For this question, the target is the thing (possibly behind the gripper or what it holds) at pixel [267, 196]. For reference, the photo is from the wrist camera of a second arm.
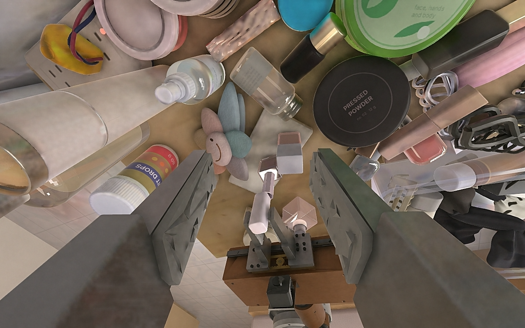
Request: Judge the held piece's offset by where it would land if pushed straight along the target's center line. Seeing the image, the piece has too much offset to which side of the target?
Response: The left
